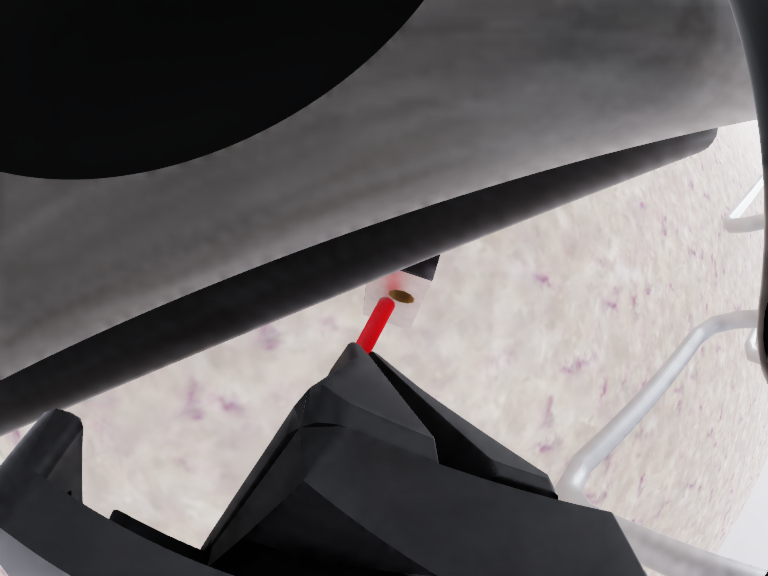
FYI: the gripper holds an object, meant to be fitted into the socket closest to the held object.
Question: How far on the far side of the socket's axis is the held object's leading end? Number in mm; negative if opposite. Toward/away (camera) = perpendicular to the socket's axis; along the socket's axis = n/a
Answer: 2.7

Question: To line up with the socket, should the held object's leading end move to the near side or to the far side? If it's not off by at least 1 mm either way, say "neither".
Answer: Near side
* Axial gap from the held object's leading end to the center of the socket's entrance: 1.1 mm
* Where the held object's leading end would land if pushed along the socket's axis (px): (390,296)

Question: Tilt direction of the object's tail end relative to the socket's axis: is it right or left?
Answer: Left

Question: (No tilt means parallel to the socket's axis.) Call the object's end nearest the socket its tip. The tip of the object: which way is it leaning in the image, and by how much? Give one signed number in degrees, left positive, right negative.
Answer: -9°
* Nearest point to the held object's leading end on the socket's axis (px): (400,299)
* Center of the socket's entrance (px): (401,296)
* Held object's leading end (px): (389,298)

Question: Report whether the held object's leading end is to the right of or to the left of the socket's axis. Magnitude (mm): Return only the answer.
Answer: Left, 3.8 mm

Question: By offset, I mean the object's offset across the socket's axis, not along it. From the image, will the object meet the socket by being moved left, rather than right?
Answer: No
